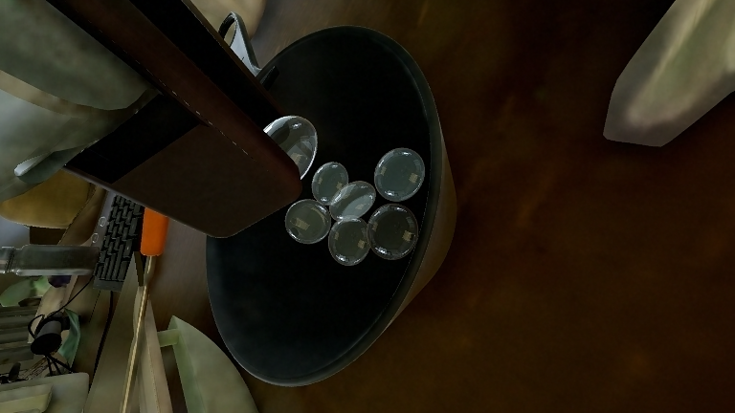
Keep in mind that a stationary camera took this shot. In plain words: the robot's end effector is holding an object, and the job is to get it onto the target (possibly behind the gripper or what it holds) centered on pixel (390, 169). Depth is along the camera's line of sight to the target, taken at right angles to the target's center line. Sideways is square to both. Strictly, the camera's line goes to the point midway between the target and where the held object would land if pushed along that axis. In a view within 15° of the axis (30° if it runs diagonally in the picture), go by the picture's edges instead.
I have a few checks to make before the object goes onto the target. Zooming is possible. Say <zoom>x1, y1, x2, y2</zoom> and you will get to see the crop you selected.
<zoom>240, 80, 430, 270</zoom>
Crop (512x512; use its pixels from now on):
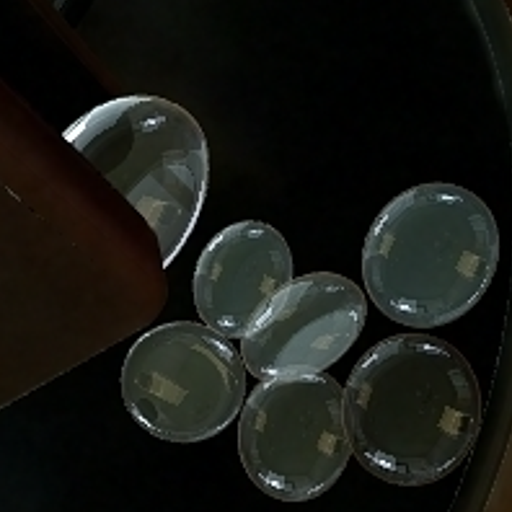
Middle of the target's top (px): x=404, y=241
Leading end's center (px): x=147, y=221
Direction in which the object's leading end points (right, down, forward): [0.57, 0.37, 0.73]
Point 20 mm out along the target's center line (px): x=299, y=180
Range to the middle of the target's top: 8.4 cm
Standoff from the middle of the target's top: 32.8 mm
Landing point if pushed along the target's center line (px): x=361, y=307

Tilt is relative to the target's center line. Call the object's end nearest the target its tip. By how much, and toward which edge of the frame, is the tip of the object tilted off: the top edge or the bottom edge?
10° toward the bottom edge

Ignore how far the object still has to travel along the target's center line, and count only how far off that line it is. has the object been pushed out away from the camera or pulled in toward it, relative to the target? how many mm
pushed out away from the camera, 1.6 mm

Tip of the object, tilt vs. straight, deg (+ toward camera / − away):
5°

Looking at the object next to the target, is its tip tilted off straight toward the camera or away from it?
Its tip is tilted off toward the camera.
